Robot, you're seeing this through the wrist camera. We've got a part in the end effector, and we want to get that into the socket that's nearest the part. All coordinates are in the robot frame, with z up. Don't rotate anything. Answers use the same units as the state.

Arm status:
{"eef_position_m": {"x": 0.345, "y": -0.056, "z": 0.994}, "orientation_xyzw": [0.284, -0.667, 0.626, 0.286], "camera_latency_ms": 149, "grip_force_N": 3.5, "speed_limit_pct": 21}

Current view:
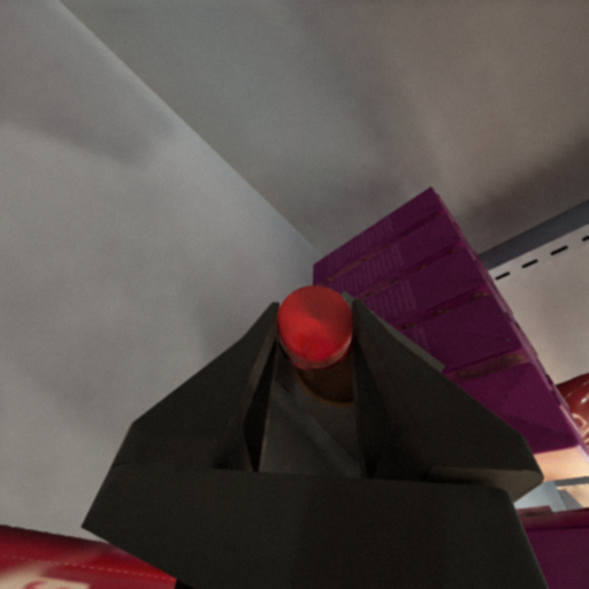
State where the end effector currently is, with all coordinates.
{"x": 0.345, "y": -0.056, "z": 0.994}
